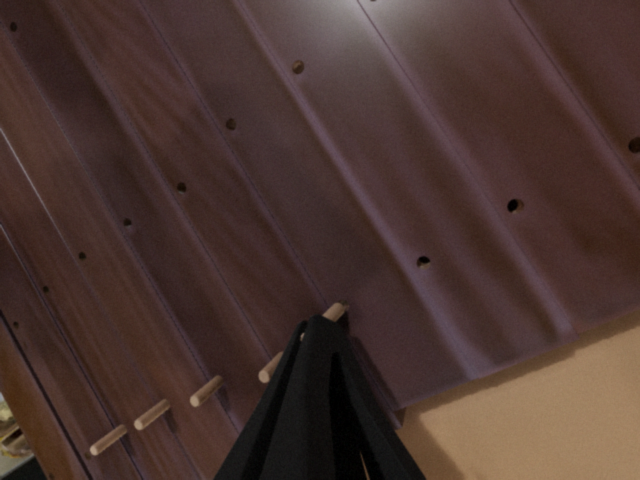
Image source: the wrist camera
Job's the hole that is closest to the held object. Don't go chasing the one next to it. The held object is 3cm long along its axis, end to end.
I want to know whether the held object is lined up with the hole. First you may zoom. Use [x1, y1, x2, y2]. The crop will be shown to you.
[290, 270, 390, 370]
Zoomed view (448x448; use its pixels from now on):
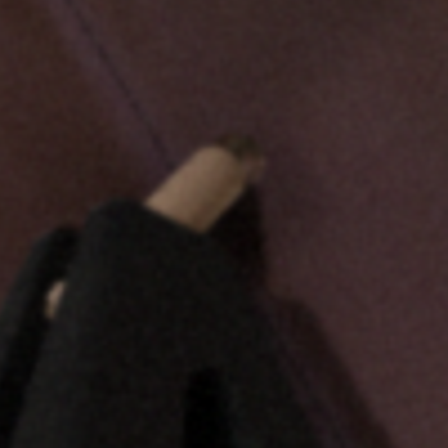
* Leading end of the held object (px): [220, 171]
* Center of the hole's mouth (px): [237, 159]
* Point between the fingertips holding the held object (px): [130, 235]
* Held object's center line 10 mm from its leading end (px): [177, 214]
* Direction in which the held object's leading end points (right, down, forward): [0.44, -0.23, 0.87]
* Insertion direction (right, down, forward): [0.33, -0.14, 0.93]
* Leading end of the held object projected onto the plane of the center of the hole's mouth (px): [224, 166]
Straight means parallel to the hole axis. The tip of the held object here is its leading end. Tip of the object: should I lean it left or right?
Left.
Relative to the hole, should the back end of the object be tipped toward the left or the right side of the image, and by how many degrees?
Toward the right side, 7.4 degrees
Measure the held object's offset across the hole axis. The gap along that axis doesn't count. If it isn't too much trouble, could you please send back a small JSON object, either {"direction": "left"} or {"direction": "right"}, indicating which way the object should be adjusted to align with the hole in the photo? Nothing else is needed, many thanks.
{"direction": "right"}
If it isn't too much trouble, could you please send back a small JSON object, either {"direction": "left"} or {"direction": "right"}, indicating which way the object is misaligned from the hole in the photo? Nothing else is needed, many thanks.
{"direction": "left"}
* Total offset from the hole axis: 0.16 cm
